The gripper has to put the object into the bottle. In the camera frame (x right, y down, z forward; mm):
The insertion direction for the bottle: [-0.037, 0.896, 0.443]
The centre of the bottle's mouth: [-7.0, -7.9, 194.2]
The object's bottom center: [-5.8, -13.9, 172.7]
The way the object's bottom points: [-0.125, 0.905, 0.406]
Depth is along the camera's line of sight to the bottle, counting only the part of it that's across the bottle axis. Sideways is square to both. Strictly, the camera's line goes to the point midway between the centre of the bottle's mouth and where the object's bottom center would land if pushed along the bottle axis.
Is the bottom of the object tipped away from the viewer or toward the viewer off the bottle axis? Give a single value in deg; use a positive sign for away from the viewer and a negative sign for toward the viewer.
-2
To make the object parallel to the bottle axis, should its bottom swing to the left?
No
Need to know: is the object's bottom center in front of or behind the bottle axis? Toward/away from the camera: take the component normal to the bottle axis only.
In front
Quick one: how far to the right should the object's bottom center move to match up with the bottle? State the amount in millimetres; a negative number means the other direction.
-0.3
